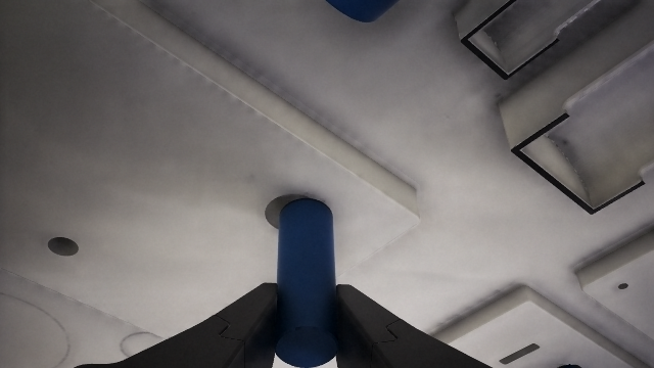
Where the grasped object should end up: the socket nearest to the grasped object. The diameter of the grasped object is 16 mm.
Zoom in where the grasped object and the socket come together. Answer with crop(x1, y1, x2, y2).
crop(170, 118, 420, 368)
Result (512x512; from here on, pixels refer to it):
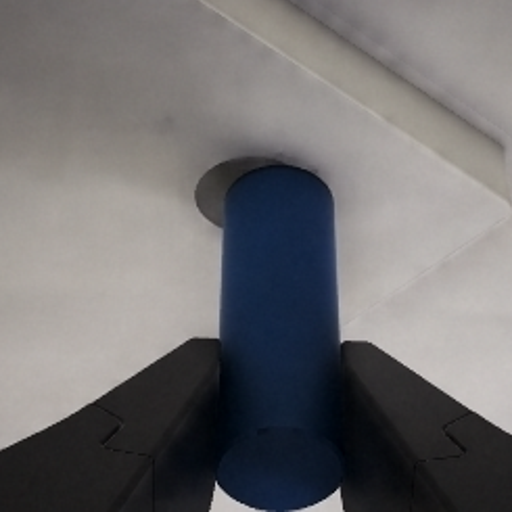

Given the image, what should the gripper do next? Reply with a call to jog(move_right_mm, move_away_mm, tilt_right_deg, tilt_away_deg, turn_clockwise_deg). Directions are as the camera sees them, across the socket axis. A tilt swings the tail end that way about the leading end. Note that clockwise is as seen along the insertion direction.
jog(-3.7, 0.3, 0, 7, 0)

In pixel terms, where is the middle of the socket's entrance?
(253, 197)

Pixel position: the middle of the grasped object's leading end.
(279, 204)

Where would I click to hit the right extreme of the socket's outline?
(311, 197)

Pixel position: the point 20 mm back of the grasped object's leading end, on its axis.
(279, 303)

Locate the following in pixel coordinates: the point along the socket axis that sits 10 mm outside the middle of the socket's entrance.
(252, 250)

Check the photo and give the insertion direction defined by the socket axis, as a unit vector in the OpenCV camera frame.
[-0.02, -0.72, 0.70]

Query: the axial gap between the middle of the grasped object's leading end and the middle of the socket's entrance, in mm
1.6

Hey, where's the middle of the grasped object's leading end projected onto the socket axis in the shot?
(253, 205)

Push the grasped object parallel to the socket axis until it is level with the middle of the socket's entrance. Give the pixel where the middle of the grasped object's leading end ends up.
(278, 196)

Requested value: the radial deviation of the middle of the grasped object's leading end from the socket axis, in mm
3.8
